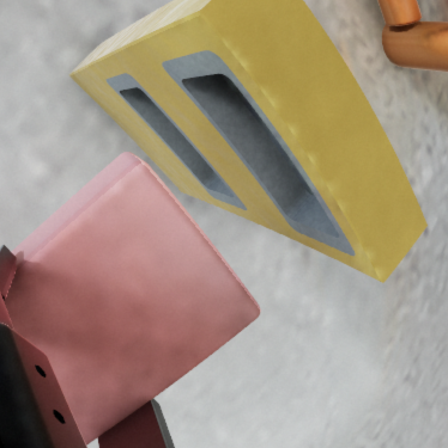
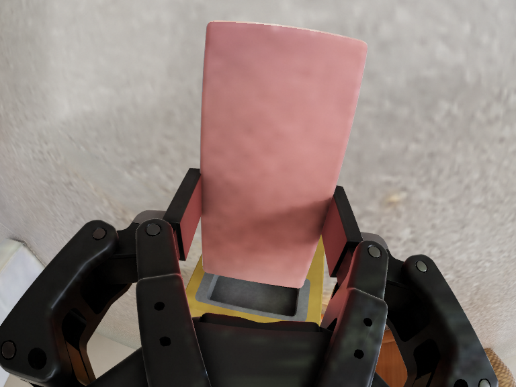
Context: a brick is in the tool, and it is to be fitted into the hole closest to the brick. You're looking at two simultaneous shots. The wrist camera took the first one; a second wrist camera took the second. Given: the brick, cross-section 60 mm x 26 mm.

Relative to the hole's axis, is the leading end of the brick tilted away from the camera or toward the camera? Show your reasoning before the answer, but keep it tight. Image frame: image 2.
Leading end at (254, 267)
50 mm back along its center line: (264, 199)
If it were straight, that would be at (256, 206)
The difference has a component of 8.1 px away from the camera
At about 1.33 px/mm, that's 8.1 / 1.33 = 6.1 mm
Its rear end leans asin(6.1 / 50) = 7° that way, so its leading end points toward the camera
Answer: Toward
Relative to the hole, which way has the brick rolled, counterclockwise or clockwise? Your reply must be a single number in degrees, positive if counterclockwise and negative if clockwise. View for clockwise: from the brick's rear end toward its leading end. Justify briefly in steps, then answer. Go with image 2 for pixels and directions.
Across its leading end, its midline runs from (208, 258) to (301, 274)
Matched to the hole, that would run from (209, 256) to (301, 277)
So it's rolled about 4° counterclockwise
Answer: 4
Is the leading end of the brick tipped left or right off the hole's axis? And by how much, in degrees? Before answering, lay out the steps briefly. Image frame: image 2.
Leading end at (254, 267)
50 mm back along its center line: (264, 199)
If it were straight, that would be at (256, 206)
The difference has a component of 8.0 px right
At about 2.05 px/mm, that's 8.0 / 2.05 = 3.9 mm
Its rear end leans asin(3.9 / 50) = 4° that way, so its leading end points left
Answer: Left, 4 degrees
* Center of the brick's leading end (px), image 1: (198, 229)
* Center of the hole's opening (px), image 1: (264, 157)
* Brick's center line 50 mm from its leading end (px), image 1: (71, 334)
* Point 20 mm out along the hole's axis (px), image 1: (221, 203)
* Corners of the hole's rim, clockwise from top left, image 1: (178, 79), (225, 72), (342, 240), (288, 218)
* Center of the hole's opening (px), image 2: (254, 290)
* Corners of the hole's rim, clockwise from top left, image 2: (217, 265), (300, 281), (295, 317), (204, 298)
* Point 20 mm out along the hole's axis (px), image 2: (254, 275)
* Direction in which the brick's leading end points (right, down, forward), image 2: [-0.11, 0.85, 0.52]
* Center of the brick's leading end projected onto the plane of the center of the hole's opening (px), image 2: (253, 291)
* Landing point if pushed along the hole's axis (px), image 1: (265, 157)
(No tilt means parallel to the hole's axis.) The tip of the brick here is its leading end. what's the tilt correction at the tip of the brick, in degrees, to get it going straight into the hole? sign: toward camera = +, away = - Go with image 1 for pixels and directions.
-5°
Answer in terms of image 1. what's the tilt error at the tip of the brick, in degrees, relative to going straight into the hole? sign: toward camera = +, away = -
+5°
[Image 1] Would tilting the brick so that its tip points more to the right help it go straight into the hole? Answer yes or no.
no
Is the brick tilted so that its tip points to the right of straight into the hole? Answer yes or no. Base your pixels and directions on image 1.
yes
